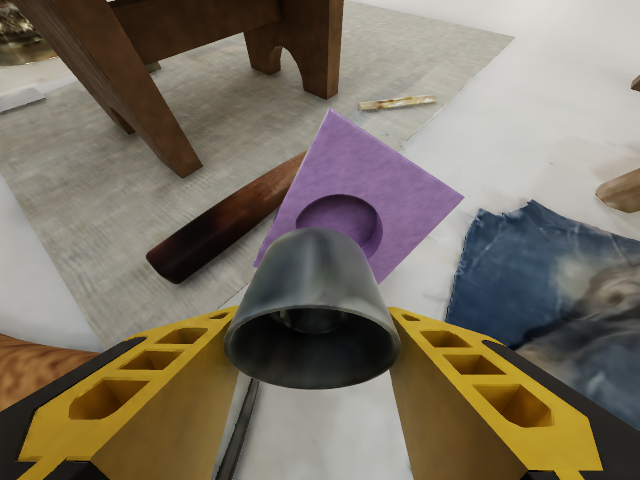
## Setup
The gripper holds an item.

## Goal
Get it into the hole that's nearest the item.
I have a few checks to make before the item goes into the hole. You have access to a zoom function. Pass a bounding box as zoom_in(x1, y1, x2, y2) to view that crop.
zoom_in(180, 130, 490, 440)
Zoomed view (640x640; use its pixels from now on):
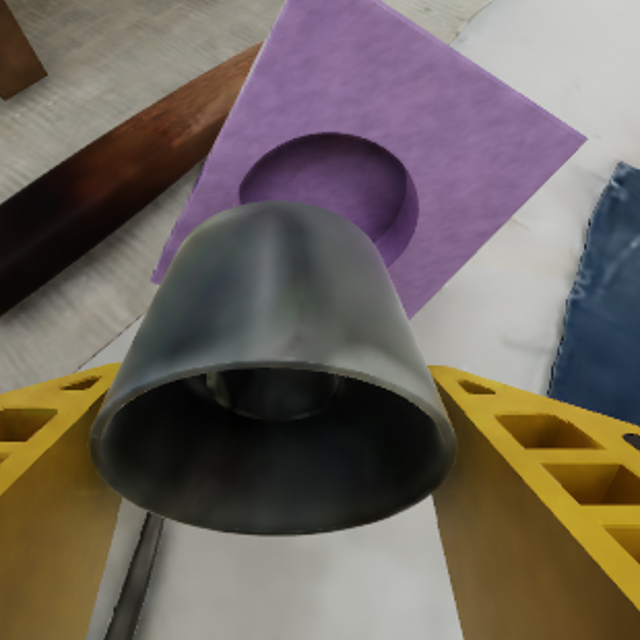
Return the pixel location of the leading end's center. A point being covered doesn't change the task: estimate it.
(278,284)
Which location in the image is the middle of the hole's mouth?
(325,220)
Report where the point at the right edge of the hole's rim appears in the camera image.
(418,216)
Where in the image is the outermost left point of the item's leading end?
(176,288)
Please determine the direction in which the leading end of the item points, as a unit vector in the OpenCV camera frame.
[0.00, -0.60, 0.80]
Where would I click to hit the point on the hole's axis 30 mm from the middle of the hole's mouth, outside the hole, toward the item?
(333,282)
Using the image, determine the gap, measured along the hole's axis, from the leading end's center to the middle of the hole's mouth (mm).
34.3
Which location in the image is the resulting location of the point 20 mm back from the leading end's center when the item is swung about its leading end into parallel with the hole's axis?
(276,347)
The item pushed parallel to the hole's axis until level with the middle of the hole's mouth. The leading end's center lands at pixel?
(281,211)
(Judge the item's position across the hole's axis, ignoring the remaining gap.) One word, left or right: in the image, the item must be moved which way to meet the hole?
right
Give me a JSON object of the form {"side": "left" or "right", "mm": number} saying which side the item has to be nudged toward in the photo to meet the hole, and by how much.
{"side": "right", "mm": 13.7}
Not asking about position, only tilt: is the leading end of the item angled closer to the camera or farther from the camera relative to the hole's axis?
Closer
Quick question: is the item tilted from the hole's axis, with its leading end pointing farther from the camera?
No
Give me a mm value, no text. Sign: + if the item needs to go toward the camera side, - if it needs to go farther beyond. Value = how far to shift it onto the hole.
-3.9
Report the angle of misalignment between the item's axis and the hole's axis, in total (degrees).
4
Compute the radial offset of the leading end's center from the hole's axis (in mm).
14.2
